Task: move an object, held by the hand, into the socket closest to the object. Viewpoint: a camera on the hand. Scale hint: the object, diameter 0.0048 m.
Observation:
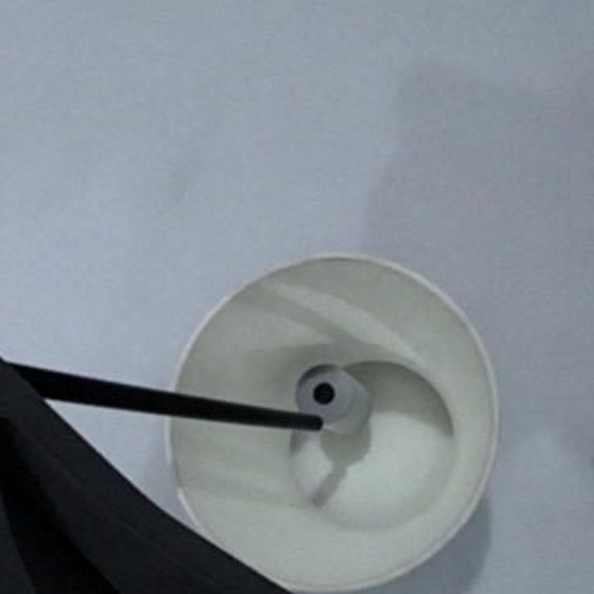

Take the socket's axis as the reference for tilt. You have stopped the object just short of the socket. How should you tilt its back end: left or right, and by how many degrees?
Right, 12°

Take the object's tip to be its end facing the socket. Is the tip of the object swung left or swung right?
It's swung right.

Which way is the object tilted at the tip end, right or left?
Right

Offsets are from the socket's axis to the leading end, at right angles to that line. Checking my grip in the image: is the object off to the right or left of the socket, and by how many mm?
Left, 2 mm

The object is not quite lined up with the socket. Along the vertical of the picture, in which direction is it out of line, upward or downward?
Downward

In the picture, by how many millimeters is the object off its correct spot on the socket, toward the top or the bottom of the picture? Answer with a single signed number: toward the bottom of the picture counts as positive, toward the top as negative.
+8 mm

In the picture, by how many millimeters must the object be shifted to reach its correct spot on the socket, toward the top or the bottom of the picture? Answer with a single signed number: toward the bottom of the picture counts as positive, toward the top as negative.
-8 mm
